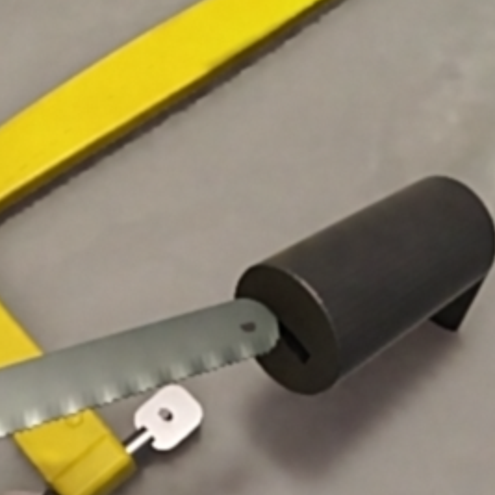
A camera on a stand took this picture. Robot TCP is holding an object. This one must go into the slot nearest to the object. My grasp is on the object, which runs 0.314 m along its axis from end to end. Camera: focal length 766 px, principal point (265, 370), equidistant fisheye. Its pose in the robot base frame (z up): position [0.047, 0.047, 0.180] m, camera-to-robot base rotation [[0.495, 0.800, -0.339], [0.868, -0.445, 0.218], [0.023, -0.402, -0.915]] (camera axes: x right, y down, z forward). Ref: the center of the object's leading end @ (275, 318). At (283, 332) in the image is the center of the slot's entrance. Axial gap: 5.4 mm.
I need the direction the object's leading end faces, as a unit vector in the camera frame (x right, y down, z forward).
[0.84, -0.28, 0.46]
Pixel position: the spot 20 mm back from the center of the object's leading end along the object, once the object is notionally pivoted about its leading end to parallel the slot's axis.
(191, 369)
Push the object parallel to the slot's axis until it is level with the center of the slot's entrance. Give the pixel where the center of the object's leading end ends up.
(296, 306)
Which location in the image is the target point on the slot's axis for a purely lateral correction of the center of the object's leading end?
(263, 344)
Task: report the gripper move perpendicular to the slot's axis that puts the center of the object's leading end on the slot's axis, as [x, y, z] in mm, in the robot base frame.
[0.2, -2.4, -7.7]
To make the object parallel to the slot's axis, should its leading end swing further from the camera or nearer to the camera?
Further
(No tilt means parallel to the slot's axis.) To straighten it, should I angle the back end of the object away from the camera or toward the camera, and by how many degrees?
Toward the camera, 5 degrees
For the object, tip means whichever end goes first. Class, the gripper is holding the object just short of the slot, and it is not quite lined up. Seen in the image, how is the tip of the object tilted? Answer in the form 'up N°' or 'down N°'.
down 13°
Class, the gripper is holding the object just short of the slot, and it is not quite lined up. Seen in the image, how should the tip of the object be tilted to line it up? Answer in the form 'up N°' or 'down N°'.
up 13°
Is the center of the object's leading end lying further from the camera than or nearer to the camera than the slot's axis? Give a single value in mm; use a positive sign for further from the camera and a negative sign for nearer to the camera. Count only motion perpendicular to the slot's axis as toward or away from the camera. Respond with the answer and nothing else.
-7.6
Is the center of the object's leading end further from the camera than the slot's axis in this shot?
No
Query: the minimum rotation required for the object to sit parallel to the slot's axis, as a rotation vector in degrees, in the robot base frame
[-1, 4, 13]
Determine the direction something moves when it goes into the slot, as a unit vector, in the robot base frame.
[-0.20, 0.93, -0.30]
